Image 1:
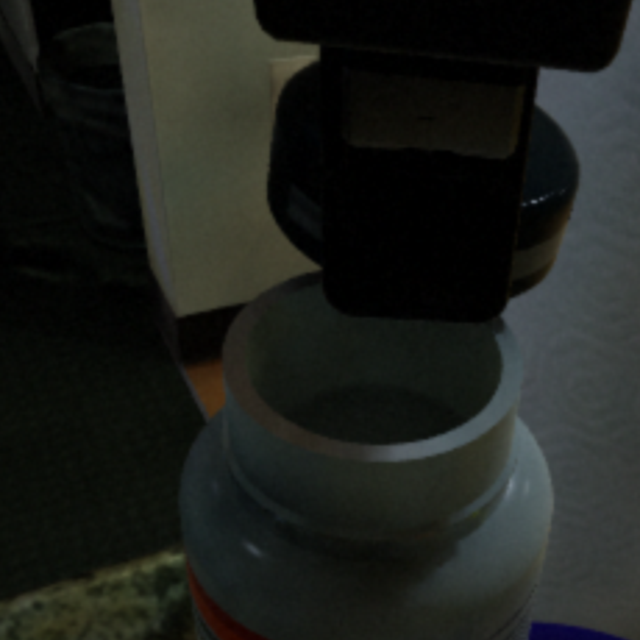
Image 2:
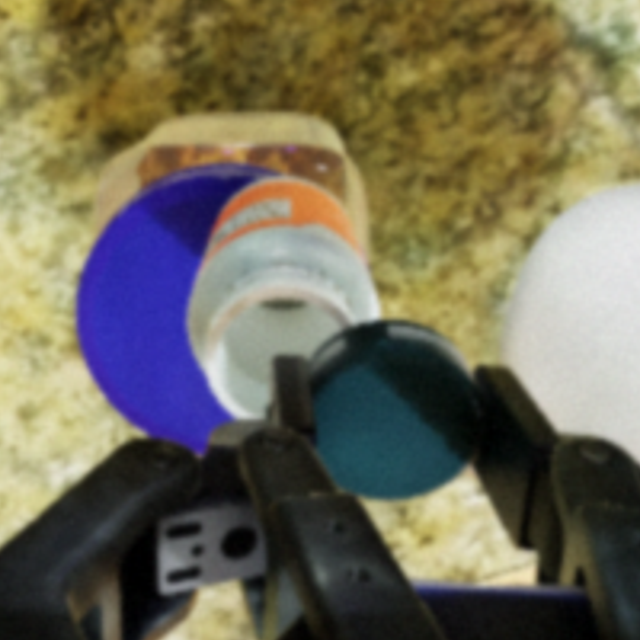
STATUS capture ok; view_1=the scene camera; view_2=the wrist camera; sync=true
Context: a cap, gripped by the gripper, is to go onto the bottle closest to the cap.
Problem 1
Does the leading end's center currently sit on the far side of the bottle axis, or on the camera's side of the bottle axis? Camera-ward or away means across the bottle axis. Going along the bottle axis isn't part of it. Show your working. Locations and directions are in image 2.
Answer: Image 2: leading end at (384, 394), bottle at (283, 362)
Image 1: leading end at (416, 216), bottle at (376, 355)
Let g be the gap along the axis, d the offset away from image 2's camera, and s the offset to the right in image 2
s ≈ 21.4 mm
In image 2 it looks 7.0 mm out along the axis: 0.41 g + 0.9 d - 0.14 s = 7.0
In image 1 it looks 18.7 mm out along the axis: 0.75 g + 0.12 d + 0.65 s = 18.7
Solving: g = 5.0 mm, d = 8.8 mm
=> far side

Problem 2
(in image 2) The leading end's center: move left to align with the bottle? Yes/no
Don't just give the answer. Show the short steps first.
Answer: Leading end at (384, 394), bottle at (283, 362)
Gap along the axis ≈ 5.1 mm
Pushed straight on, it lands at (381, 384)
Its miss has a component of 93.6 px right
Scale that way ≈ 4.37 px/mm
Offset = 93.6 / 4.37 = 21.4 mm
=> yes

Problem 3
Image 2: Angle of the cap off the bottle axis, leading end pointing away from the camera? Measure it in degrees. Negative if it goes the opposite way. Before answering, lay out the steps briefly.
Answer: Leading end at (384, 394)
10 mm back along its center line: (390, 421)
If it were straight, that would be at (389, 415)
The difference has a component of 5.7 px away from the camera
At about 4.24 px/mm, that's 5.7 / 4.24 = 1.3 mm
Its rear end leans asin(1.3 / 10) = 7° that way, so its leading end points towards the camera
=> -7

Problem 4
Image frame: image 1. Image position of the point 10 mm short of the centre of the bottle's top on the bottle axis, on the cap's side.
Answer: (378, 290)

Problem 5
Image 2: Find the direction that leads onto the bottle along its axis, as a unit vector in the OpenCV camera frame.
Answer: [0.06, -0.29, 0.95]

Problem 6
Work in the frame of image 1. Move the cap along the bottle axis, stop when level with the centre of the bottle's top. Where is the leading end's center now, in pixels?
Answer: (414, 247)

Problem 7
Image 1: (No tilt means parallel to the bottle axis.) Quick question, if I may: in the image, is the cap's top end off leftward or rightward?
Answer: It is off 8° rightward.

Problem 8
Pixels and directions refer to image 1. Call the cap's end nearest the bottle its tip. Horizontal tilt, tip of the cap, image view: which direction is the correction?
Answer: Right

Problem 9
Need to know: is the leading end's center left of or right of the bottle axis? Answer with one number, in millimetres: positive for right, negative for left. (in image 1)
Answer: 4.2

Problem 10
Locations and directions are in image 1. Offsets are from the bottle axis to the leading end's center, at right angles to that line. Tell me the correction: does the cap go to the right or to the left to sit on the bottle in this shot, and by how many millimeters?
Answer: To the left, 4.2 millimeters
